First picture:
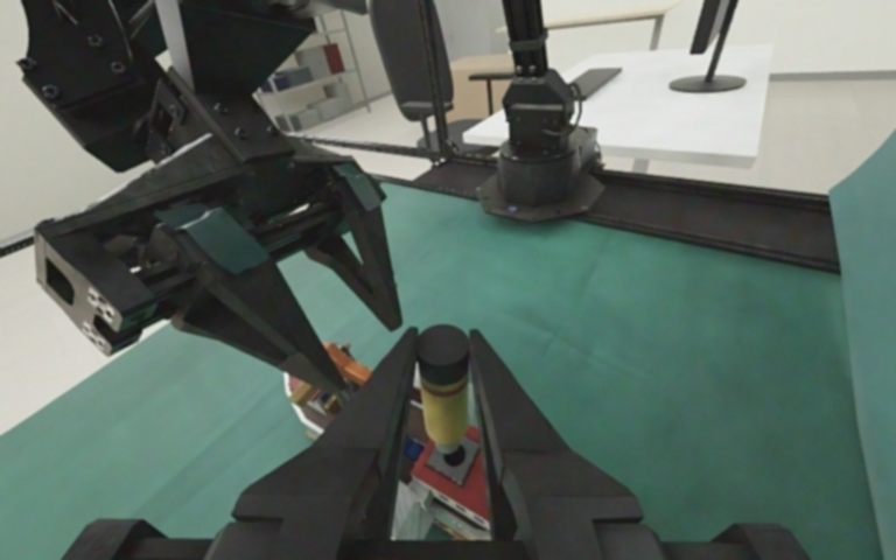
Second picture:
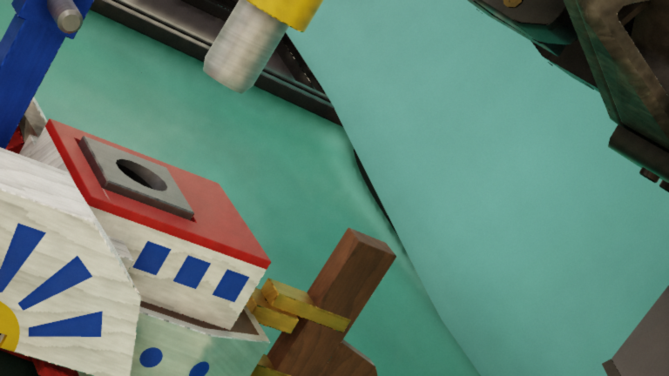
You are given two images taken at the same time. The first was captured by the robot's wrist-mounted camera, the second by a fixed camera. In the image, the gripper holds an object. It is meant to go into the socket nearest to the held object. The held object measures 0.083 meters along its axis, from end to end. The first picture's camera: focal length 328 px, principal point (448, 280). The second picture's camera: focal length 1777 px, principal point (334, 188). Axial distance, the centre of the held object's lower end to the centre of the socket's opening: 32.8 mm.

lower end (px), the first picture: (447, 443)
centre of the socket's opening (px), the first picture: (454, 454)
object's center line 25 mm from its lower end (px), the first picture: (446, 419)
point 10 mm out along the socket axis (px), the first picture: (452, 447)
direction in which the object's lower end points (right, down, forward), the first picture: [0.03, 0.79, 0.61]
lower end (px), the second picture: (222, 81)
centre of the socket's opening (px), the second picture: (141, 175)
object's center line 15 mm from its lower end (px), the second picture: (253, 30)
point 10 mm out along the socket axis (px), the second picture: (160, 142)
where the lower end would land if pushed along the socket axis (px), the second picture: (160, 190)
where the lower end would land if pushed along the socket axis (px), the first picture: (455, 466)
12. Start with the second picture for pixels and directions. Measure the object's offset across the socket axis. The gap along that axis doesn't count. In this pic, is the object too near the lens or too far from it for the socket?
Too near
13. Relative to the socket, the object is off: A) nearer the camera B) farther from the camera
A
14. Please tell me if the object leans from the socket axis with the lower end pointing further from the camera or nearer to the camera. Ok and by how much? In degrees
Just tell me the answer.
7° nearer
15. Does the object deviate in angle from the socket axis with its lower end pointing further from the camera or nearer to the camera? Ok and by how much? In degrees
7° nearer
